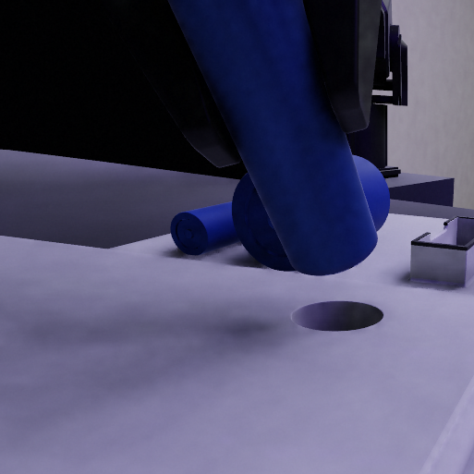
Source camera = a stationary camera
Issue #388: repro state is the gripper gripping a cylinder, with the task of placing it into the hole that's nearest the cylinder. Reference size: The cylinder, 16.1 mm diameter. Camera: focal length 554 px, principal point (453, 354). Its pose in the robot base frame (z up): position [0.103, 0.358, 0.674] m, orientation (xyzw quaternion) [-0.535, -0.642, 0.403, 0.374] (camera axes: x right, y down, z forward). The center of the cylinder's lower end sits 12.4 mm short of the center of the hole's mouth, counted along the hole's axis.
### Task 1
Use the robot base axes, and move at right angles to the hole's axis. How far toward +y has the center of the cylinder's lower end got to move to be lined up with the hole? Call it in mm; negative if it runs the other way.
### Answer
0.0
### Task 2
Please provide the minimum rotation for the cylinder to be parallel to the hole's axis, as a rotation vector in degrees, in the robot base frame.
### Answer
[-9, -24, 0]
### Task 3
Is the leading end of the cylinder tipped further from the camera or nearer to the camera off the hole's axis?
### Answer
Further
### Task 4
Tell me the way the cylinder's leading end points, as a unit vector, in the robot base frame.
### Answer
[-0.40, 0.16, -0.90]
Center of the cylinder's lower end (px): (334, 249)
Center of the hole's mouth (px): (337, 314)
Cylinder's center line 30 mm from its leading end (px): (266, 74)
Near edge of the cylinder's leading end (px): (340, 274)
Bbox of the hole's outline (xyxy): [291, 300, 382, 330]
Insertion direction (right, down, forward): [-0.05, 0.92, 0.40]
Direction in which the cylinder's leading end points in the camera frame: [0.17, 0.69, 0.71]
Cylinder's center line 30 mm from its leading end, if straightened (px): (327, 60)
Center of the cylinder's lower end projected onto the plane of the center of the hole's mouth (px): (337, 314)
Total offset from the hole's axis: 0.3 mm
